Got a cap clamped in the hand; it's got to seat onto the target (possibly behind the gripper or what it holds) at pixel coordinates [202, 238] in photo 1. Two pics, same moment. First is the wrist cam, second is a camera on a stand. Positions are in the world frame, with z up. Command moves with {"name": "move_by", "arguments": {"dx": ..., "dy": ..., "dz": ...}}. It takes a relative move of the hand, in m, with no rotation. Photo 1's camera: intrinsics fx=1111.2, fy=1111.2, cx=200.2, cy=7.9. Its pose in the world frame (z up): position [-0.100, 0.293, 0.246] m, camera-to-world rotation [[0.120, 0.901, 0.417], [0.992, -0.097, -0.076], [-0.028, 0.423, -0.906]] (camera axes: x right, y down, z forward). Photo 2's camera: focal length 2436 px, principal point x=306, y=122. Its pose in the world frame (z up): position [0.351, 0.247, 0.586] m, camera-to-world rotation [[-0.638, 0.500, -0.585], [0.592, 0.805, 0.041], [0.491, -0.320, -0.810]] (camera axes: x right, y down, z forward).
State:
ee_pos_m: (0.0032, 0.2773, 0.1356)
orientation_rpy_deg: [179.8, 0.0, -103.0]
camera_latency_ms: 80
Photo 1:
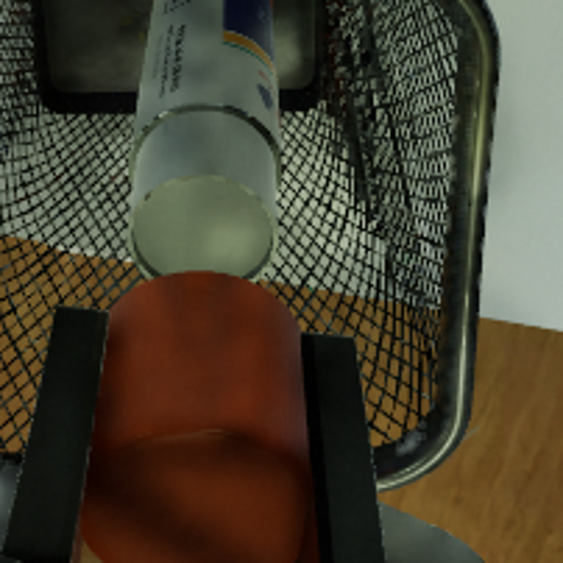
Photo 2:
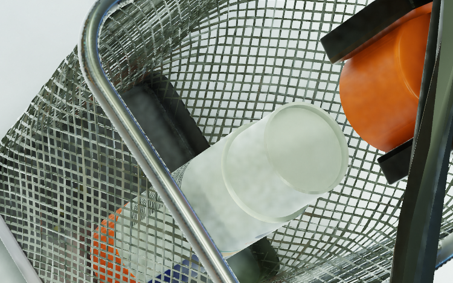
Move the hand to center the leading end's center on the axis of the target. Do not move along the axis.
{"name": "move_by", "arguments": {"dx": 0.0050, "dy": -0.0011, "dz": 0.0000}}
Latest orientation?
[179.8, 0.0, -103.0]
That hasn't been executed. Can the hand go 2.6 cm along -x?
{"name": "move_by", "arguments": {"dx": -0.0260, "dy": 0.0000, "dz": 0.0000}}
